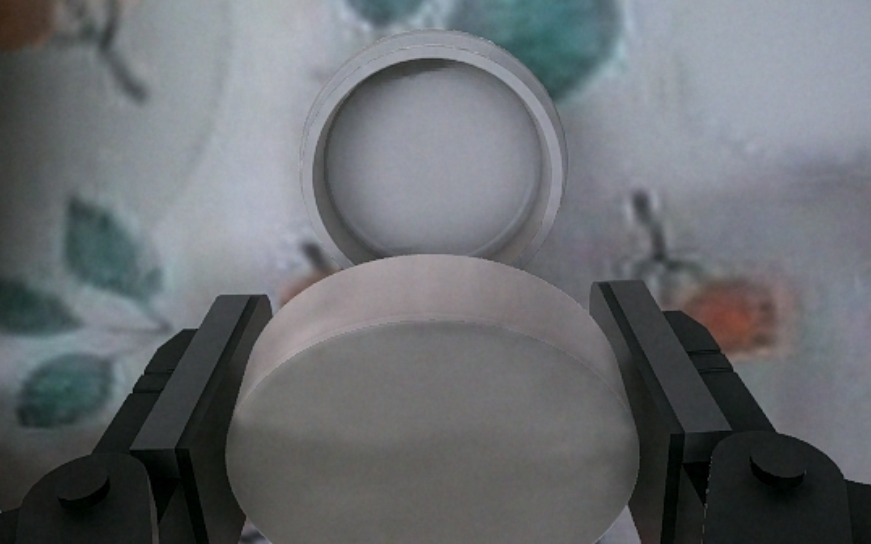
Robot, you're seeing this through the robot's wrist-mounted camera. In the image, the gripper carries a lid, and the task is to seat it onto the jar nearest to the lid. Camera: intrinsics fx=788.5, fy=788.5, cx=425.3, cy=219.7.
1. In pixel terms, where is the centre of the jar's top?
[431, 179]
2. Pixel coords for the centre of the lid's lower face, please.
[432, 405]
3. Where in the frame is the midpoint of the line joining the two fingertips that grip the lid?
[432, 351]
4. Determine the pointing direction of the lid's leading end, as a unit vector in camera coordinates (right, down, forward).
[0.01, -0.54, 0.84]
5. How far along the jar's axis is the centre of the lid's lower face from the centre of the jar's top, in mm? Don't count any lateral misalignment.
Hard to tell from nearly end-on: roughly 25 to 39 mm. A look from the side would help.
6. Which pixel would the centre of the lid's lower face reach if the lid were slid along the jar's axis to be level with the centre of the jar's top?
[434, 329]
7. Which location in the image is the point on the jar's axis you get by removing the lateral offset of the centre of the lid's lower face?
[428, 219]
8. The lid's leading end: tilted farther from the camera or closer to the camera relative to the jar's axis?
closer
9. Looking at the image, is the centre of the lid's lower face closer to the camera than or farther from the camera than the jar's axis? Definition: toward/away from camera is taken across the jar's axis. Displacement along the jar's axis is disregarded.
farther
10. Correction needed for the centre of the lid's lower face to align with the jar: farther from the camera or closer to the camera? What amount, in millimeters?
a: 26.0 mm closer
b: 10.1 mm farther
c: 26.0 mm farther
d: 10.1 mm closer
a
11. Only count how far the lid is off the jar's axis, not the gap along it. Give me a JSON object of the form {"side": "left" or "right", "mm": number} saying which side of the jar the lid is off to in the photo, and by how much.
{"side": "right", "mm": 1.5}
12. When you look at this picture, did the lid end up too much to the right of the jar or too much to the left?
right
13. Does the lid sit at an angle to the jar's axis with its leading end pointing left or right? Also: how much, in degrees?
left, 2 degrees
